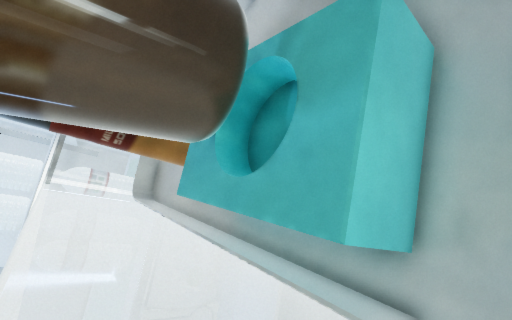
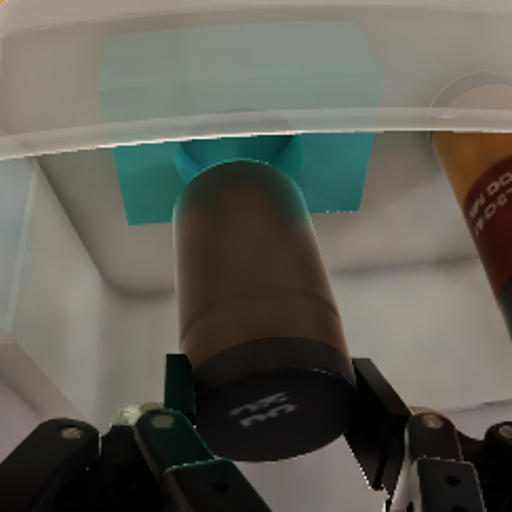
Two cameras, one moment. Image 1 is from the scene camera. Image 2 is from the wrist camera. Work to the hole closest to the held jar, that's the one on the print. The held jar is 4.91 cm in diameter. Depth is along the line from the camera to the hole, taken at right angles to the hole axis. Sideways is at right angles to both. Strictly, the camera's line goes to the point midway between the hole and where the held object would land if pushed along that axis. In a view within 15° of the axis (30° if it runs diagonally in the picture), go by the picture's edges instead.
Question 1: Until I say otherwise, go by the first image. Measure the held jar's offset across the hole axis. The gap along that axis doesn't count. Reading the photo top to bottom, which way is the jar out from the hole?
Toward the top
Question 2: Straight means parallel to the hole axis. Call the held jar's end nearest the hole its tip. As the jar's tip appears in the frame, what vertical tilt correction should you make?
Tip tilted down
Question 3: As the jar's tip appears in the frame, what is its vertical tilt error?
Tip tilted up
